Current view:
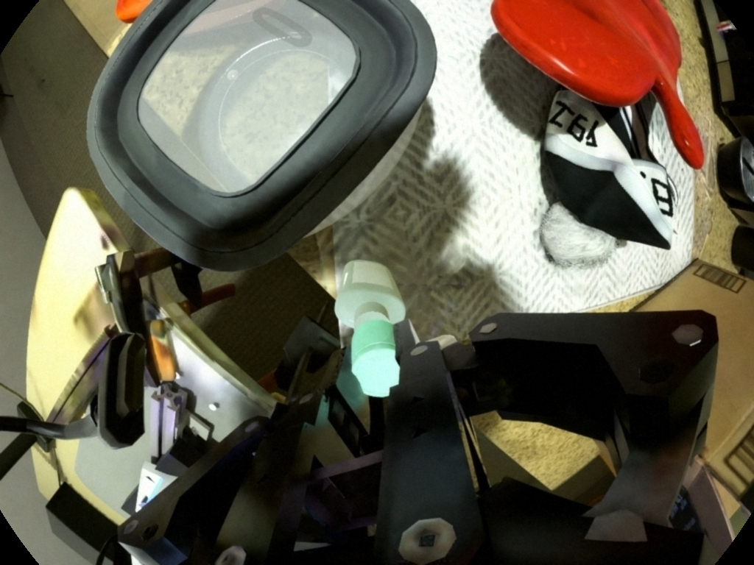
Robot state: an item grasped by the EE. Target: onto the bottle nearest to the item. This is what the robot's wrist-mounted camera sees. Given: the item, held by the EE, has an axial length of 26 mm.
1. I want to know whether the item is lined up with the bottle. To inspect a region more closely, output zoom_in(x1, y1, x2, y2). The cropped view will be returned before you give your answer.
zoom_in(320, 260, 440, 380)
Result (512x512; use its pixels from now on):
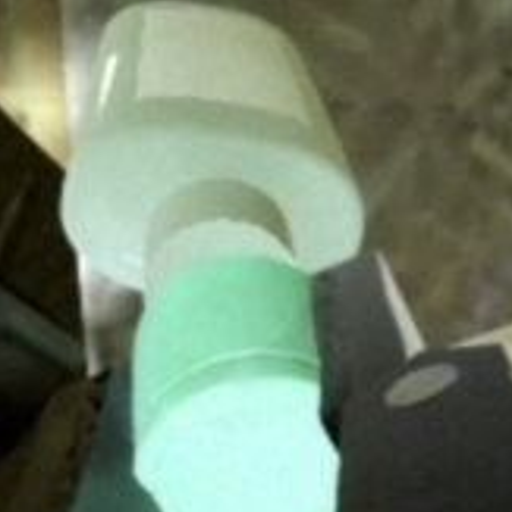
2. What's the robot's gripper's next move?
Move the item 1.4 mm left and 2.6 mm to the near side. Then slide it straight on.
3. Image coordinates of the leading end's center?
[241, 350]
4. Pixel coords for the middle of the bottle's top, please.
[222, 292]
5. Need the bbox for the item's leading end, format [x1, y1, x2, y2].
[134, 254, 347, 438]
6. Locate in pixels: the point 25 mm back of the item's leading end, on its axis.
[261, 483]
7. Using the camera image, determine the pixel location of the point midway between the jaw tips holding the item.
[257, 411]
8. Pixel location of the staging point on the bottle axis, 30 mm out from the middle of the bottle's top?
[235, 432]
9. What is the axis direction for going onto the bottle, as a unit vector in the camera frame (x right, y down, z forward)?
[-0.05, -0.28, 0.96]
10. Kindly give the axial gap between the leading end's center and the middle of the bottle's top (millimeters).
9.2 mm
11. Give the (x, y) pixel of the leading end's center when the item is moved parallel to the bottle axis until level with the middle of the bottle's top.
[236, 312]
